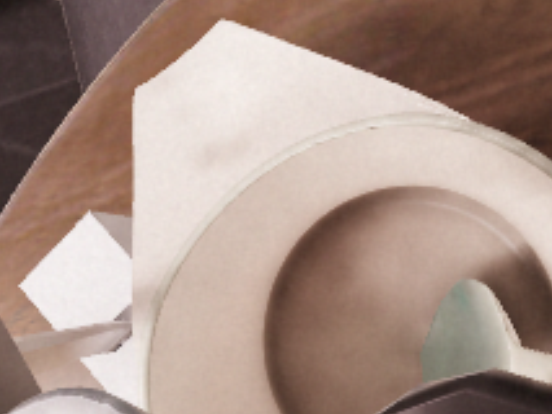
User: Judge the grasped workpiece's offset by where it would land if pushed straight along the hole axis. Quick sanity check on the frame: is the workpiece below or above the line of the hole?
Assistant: Below

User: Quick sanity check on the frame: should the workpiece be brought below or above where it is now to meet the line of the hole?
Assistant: Above

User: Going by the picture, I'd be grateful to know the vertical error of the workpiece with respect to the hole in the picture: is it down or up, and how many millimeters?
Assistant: Down, 1.8 mm

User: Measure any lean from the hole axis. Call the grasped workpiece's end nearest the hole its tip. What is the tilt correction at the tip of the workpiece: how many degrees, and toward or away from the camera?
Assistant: 8° toward the camera

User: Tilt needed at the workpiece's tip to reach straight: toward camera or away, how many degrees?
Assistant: Toward, 8°

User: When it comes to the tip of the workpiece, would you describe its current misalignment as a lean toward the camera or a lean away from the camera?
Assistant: Away
